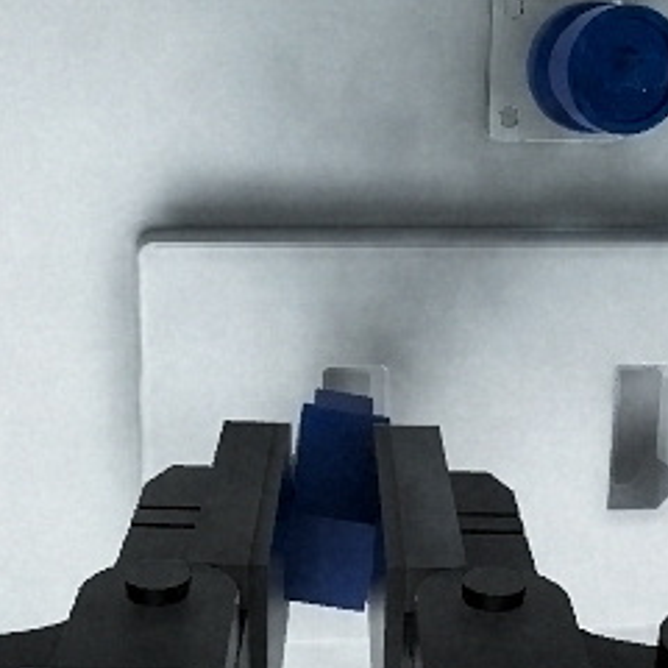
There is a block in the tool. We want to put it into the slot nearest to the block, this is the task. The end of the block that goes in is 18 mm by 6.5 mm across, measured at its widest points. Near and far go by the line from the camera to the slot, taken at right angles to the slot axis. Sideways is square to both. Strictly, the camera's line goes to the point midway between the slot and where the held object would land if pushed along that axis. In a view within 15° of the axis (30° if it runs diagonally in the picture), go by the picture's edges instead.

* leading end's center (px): (331, 466)

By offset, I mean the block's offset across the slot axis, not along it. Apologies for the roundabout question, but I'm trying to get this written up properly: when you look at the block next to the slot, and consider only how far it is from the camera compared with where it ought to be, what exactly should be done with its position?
Move it farther from the camera

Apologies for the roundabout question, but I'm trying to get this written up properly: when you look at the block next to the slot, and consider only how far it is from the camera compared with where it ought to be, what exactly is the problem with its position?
It's too close to the camera

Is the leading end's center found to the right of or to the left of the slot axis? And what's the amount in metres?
0.0035 m left

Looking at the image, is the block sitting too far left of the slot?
Yes
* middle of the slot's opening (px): (354, 447)

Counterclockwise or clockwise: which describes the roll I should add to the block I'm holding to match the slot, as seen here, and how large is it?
Counterclockwise, 9.1°.
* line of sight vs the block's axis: 21.3 degrees
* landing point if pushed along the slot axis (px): (320, 447)
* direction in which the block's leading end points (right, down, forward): [-0.04, -0.39, 0.92]
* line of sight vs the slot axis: 17.5 degrees
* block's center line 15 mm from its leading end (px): (329, 518)

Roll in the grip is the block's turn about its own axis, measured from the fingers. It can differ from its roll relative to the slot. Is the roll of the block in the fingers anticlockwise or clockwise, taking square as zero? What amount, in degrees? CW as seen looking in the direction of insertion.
8.8 degrees clockwise
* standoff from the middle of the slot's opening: 0.0086 m

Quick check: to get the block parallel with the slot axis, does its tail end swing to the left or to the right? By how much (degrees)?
10.5 degrees right

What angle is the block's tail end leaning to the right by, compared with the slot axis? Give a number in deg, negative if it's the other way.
-10.5
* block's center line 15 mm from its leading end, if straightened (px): (351, 505)
